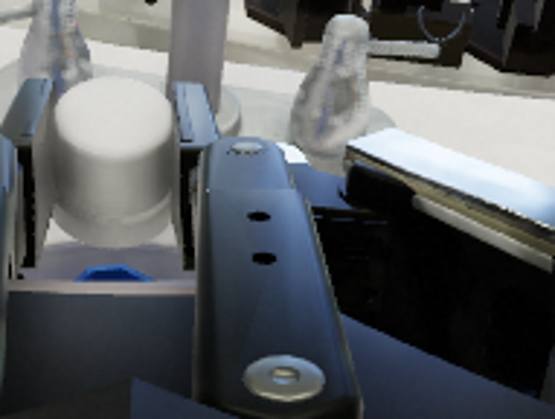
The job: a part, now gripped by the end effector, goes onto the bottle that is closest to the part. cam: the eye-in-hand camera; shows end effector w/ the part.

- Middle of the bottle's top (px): (113, 295)
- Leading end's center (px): (112, 198)
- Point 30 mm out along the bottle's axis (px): (114, 195)
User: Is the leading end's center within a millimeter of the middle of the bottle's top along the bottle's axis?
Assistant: No
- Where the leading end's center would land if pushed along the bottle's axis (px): (111, 293)
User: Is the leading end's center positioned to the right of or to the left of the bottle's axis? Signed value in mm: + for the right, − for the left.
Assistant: 0
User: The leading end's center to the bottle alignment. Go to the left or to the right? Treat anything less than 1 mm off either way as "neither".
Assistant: neither
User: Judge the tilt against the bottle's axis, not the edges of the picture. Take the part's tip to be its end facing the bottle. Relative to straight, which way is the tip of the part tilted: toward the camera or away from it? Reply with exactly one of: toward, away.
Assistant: away
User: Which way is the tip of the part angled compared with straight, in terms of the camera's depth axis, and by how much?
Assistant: Away from the camera, 6°
